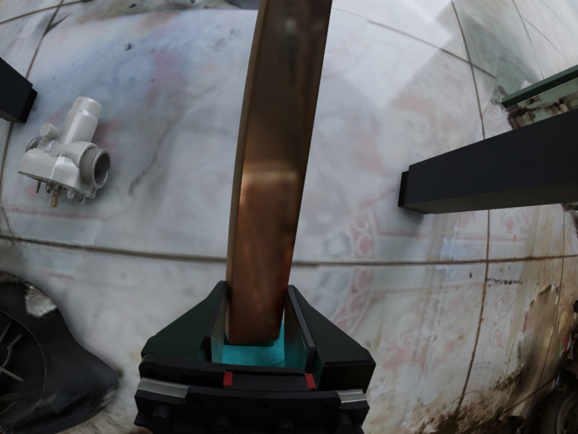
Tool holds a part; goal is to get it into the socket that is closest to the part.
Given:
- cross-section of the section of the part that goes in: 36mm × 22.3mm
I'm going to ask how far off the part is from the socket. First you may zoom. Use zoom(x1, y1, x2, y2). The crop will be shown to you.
zoom(160, 110, 430, 380)
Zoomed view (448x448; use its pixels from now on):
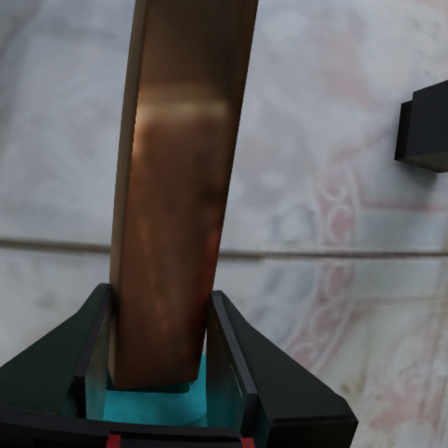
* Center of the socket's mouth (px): (144, 374)
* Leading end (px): (151, 368)
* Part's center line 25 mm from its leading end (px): (156, 321)
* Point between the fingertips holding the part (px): (160, 318)
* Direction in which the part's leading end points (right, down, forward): [-0.14, 0.95, 0.29]
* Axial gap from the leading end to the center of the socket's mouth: 3 mm
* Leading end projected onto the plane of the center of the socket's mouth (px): (151, 373)
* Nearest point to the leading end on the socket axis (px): (145, 368)

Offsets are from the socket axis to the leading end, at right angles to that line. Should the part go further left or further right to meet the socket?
left

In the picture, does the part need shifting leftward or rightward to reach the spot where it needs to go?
It needs shifting leftward.

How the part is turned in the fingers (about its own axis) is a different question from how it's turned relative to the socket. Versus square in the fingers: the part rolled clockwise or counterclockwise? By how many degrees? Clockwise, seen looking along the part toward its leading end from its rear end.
15° counterclockwise

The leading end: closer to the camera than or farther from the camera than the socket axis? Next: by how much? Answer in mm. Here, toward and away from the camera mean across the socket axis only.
1 mm farther

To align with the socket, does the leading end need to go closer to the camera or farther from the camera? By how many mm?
1 mm closer

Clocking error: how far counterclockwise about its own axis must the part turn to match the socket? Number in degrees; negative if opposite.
-12

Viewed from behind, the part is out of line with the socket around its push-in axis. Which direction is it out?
Counterclockwise

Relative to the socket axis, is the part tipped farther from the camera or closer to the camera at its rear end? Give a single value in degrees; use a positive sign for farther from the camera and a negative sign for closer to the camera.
-1

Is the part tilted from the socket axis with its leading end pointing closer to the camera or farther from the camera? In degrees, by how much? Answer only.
1° farther
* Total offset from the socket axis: 3 mm
